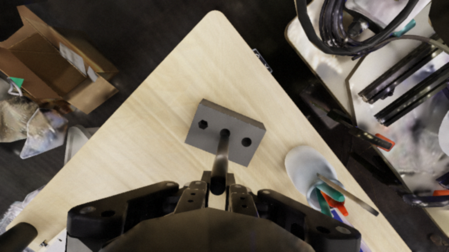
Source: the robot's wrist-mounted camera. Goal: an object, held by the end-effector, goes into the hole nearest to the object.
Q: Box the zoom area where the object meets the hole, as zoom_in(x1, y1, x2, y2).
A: zoom_in(160, 100, 260, 200)
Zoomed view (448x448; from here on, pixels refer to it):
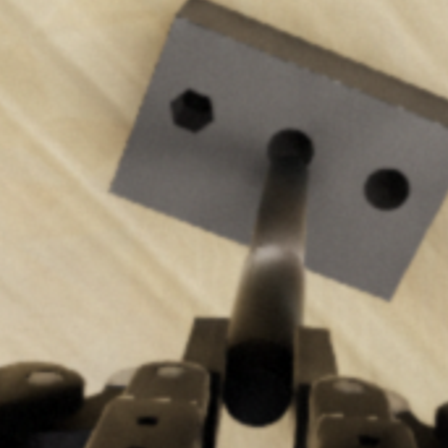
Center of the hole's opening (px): (290, 150)
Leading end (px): (287, 175)
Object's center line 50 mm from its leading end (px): (279, 230)
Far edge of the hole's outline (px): (287, 172)
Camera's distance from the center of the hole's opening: 29.7 cm

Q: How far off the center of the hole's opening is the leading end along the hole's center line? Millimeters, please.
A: Can't tell exactly from this far: roughly 0 to 27 mm. A closer look would settle it.
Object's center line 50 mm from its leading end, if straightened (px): (279, 241)
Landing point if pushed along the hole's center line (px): (288, 169)

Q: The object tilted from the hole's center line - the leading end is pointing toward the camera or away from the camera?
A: Away

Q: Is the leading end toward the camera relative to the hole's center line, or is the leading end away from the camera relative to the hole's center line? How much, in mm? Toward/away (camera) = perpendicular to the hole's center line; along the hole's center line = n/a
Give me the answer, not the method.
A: Away, 7 mm

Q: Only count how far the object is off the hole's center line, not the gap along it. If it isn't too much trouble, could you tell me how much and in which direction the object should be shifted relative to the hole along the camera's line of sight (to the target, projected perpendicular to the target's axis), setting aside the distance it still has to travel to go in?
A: 7 mm toward the camera
